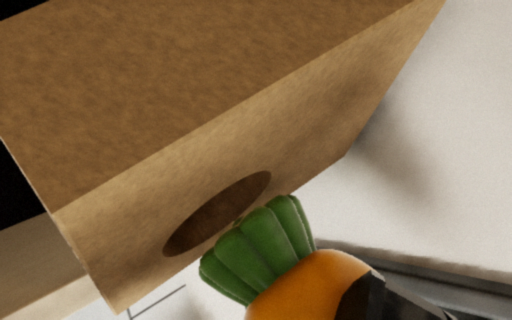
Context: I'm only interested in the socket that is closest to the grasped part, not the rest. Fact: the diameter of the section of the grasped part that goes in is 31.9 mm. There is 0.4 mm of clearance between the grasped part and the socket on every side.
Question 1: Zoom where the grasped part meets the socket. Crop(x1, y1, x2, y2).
crop(130, 110, 340, 320)
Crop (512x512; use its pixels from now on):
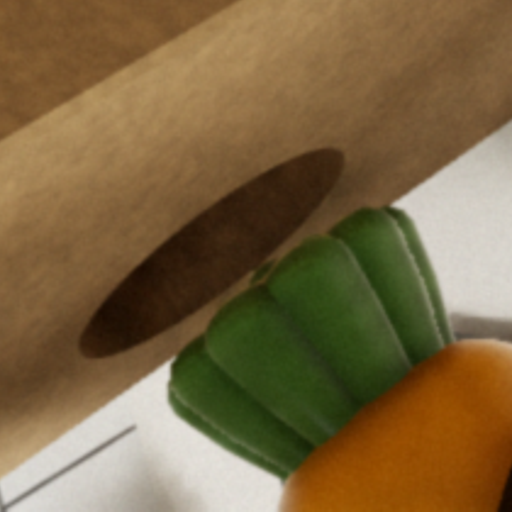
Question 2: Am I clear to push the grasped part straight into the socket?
No. Shift the grasped part 2.4 mm left and 6.1 mm towards the camera. Then guide it straight in.
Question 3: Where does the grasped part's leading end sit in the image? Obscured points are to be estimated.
(258, 271)
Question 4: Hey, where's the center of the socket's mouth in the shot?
(216, 255)
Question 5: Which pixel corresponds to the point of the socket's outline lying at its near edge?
(188, 222)
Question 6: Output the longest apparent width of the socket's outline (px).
329
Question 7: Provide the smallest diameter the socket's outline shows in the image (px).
77
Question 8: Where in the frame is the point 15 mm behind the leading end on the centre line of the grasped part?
(349, 385)
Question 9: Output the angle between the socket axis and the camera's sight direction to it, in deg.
77
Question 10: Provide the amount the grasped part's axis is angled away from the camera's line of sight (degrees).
79
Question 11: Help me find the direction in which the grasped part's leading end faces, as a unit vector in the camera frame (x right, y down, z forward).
[-0.62, -0.74, 0.26]
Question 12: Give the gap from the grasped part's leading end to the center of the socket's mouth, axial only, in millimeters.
2.7
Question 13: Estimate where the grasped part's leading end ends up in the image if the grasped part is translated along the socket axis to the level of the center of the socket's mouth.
(243, 251)
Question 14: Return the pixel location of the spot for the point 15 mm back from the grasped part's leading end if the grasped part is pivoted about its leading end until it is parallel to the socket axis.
(347, 386)
